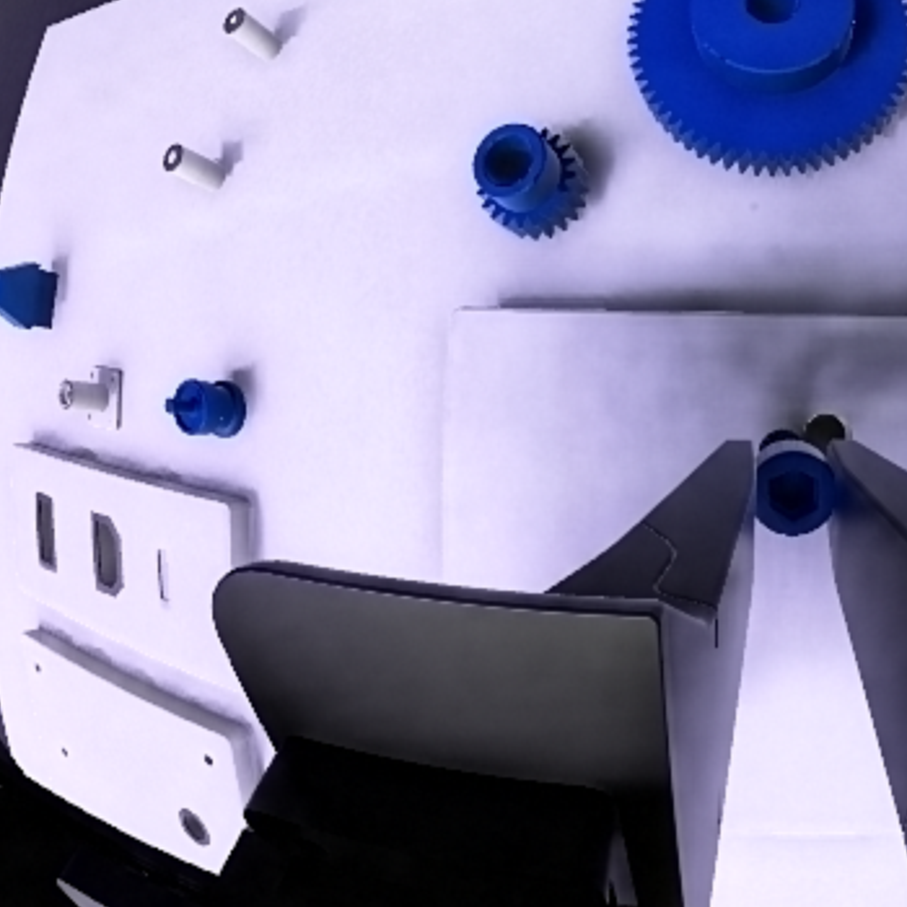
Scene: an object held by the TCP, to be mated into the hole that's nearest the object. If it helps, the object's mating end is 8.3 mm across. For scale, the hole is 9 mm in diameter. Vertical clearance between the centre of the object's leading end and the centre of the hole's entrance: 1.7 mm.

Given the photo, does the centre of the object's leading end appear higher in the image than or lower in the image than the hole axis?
lower

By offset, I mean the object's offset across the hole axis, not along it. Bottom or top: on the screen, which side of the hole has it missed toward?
bottom

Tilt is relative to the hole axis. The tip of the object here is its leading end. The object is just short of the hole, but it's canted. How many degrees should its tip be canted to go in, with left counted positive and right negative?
-3°

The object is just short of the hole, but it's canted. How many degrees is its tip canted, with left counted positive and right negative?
+3°

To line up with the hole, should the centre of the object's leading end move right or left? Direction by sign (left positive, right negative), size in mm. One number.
-8.3

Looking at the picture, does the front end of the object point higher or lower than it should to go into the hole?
higher

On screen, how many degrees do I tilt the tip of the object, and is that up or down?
9°, down
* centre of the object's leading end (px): (781, 451)
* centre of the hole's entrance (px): (827, 438)
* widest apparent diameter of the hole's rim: 50 px
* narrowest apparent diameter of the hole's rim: 48 px
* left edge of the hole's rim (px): (802, 438)
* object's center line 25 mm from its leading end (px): (791, 488)
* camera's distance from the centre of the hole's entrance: 13.1 cm
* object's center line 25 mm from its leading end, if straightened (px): (781, 460)
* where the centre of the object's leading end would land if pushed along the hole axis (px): (781, 450)
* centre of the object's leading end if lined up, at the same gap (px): (828, 438)
